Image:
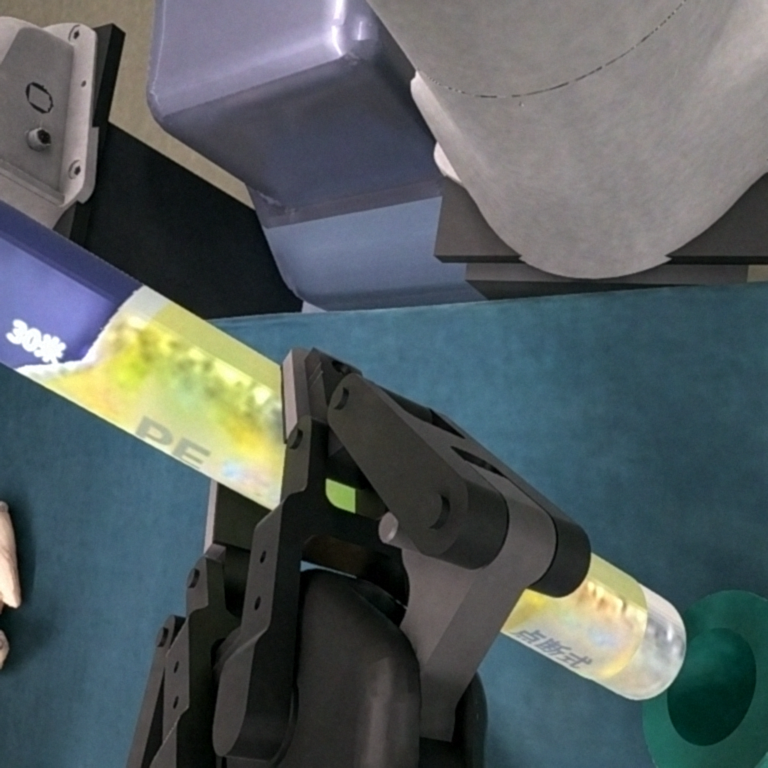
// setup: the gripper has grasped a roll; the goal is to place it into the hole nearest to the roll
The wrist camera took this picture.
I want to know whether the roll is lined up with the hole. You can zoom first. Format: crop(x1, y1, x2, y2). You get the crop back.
crop(398, 398, 768, 768)
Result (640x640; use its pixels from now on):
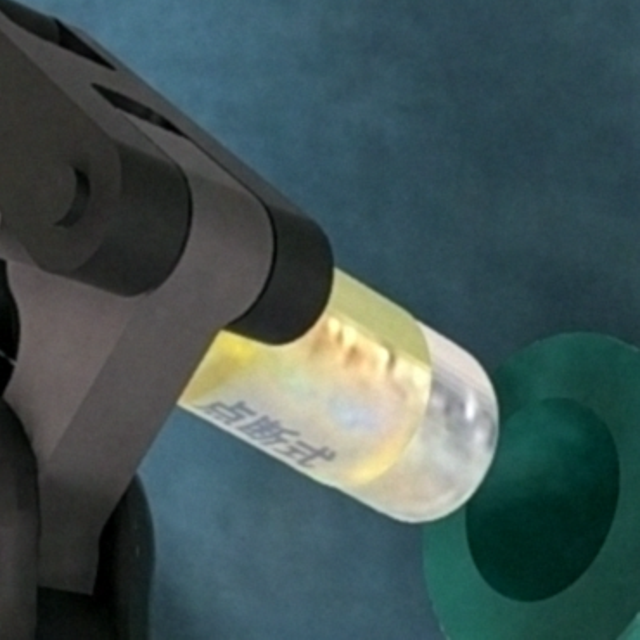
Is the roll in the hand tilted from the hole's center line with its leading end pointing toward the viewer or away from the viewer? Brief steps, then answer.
Leading end at (428, 433)
30 mm back along its center line: (316, 369)
If it were straight, that would be at (301, 360)
The difference has a component of 14.4 px toward the viewer
At about 2.4 px/mm, that's 14.4 / 2.4 = 6.0 mm
Its back end leans asin(6.0 / 30) = 12° that way, so its leading end points away from the viewer
Answer: away
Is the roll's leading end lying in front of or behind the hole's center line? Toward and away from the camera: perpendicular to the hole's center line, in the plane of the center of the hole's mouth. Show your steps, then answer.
Leading end at (428, 433), hole at (537, 493)
Gap along the axis ≈ 14.5 mm
Pushed straight in, it lands at (490, 467)
Its miss has a component of 53.5 px away from the viewer
Scale that way ≈ 3.55 px/mm
Offset = 53.5 / 3.55 = 15.1 mm
Answer: behind
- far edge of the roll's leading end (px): (373, 401)
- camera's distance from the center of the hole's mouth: 24.7 cm
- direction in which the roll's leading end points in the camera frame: [0.83, 0.51, 0.23]
